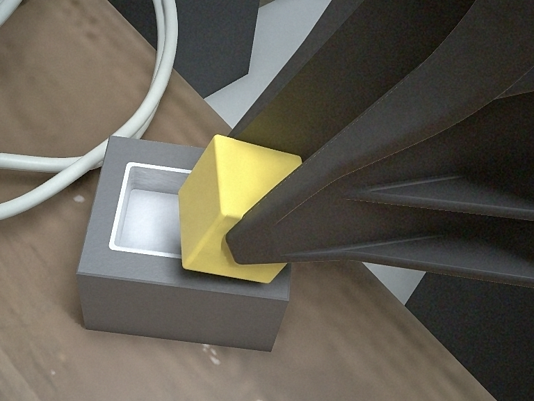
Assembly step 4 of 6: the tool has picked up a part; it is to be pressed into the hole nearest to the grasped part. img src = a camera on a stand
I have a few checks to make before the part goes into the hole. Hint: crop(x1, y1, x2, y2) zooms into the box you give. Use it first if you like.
crop(60, 81, 380, 401)
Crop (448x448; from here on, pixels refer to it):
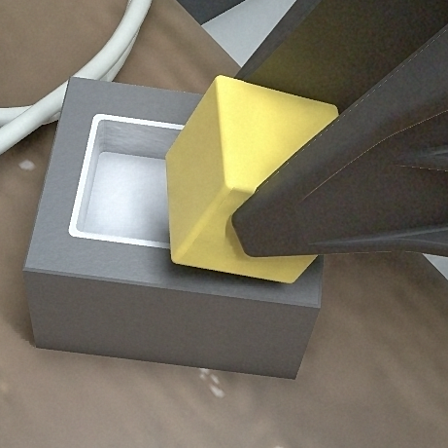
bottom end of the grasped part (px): (227, 220)
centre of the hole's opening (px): (154, 181)
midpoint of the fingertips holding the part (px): (233, 177)
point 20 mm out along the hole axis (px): (156, 124)
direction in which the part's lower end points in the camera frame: [-0.46, 0.58, 0.67]
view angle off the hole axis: 32 degrees
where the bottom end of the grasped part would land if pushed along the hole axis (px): (224, 239)
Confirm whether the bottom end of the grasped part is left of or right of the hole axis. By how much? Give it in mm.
14.8 mm right
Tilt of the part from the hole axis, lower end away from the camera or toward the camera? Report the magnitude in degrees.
8 degrees toward
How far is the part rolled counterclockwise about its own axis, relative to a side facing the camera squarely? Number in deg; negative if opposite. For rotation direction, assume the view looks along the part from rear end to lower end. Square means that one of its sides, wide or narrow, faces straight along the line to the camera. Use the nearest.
34
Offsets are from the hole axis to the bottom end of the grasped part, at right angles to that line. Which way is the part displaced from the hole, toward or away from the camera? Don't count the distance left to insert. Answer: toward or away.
toward
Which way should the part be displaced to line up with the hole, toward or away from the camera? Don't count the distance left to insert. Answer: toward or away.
away
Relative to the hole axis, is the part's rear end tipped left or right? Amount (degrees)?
20 degrees right
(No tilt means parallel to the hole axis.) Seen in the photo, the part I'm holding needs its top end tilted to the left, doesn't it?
Yes
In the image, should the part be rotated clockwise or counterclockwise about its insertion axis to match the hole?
clockwise
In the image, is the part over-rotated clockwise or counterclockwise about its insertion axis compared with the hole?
counterclockwise
